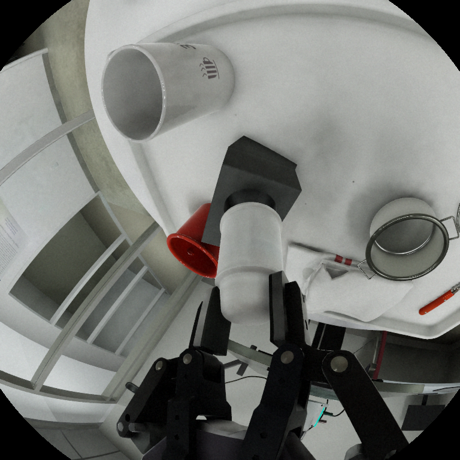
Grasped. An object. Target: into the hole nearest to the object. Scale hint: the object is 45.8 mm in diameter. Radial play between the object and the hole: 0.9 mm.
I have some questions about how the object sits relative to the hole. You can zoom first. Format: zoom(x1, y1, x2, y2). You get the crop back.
zoom(150, 90, 400, 340)
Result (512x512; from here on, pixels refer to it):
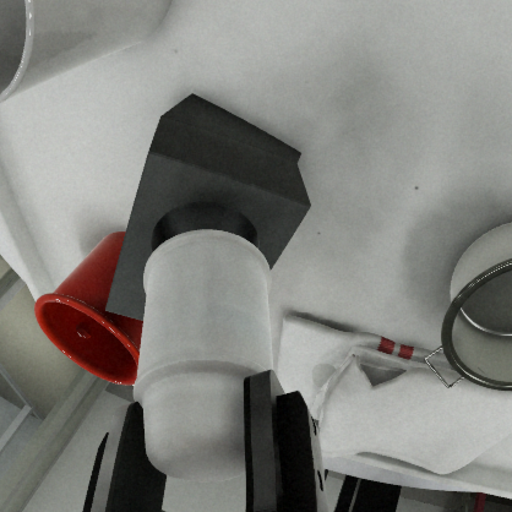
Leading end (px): (207, 281)
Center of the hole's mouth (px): (205, 247)
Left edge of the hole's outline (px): (151, 244)
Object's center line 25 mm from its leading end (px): (206, 334)
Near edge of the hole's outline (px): (207, 201)
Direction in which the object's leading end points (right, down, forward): [0.09, -0.68, 0.73]
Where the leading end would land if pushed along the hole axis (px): (209, 227)
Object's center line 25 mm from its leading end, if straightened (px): (204, 336)
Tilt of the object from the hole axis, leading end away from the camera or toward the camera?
Away
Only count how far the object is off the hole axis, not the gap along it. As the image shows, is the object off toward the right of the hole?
Yes
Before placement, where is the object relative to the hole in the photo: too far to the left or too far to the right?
It's too far to the right.
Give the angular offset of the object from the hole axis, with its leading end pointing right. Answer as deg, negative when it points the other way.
-2
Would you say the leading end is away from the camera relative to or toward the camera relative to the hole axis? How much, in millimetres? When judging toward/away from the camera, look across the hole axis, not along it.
Toward, 11 mm
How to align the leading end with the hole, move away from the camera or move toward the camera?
Away
